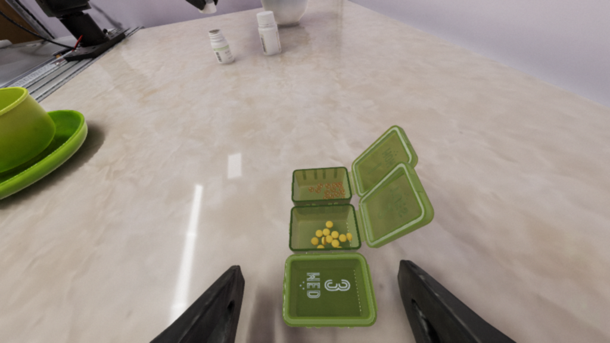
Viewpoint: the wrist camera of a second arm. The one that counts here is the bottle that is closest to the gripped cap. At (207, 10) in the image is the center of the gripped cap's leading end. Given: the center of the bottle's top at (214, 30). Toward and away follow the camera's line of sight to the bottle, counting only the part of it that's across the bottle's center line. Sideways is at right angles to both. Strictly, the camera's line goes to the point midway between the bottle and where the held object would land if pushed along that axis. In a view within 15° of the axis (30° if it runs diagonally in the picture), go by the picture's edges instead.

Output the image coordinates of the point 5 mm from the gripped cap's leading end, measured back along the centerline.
(206, 6)
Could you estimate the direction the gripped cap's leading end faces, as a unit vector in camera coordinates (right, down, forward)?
[-0.06, 0.55, 0.83]
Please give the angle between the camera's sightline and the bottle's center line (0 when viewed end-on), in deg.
79.7°
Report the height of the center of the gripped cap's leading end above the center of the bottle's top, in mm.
26 mm
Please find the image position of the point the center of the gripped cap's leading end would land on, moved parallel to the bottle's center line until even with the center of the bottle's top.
(215, 30)
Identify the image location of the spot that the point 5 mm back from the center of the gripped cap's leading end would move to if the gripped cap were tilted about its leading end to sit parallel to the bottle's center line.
(206, 6)
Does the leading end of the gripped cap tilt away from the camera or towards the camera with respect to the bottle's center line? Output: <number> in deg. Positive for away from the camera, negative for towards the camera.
8.1
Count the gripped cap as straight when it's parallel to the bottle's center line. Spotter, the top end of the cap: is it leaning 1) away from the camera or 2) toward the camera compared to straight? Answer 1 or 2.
2
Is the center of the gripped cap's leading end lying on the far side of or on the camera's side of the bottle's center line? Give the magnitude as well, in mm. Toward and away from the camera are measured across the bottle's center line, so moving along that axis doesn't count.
Hard to tell from this view: somewhere between 24 mm to the camera's side and 5 mm to the far side. I'd look again from closer, or from another side.
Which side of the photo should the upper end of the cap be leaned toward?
The left.
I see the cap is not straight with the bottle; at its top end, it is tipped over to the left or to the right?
It is tipped to the right.
